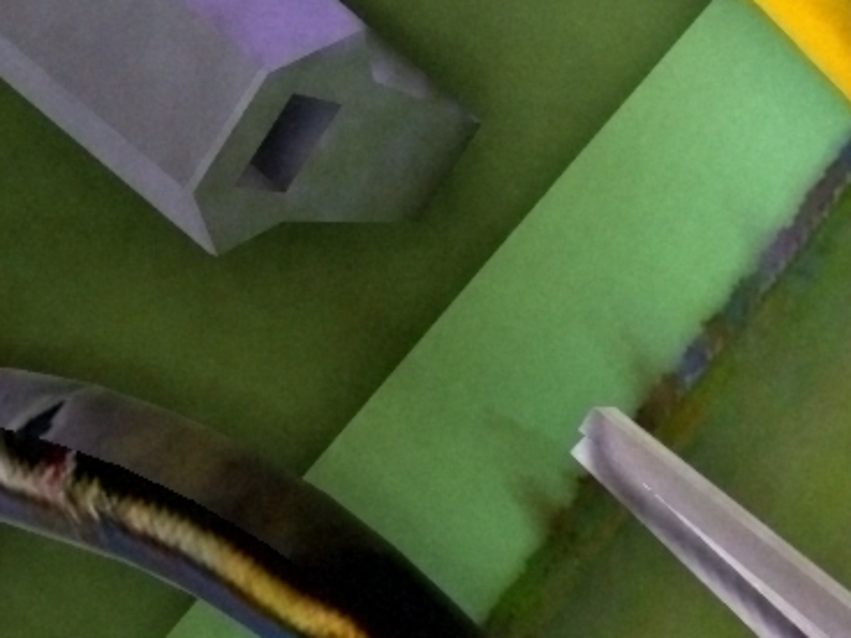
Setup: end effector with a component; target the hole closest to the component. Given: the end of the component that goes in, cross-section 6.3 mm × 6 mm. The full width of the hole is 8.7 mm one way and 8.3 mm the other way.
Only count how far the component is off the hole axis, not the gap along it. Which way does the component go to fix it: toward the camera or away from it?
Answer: Away from the camera, 9.6 mm.

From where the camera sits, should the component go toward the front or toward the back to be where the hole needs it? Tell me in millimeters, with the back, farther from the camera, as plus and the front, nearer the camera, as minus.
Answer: +9.6 mm
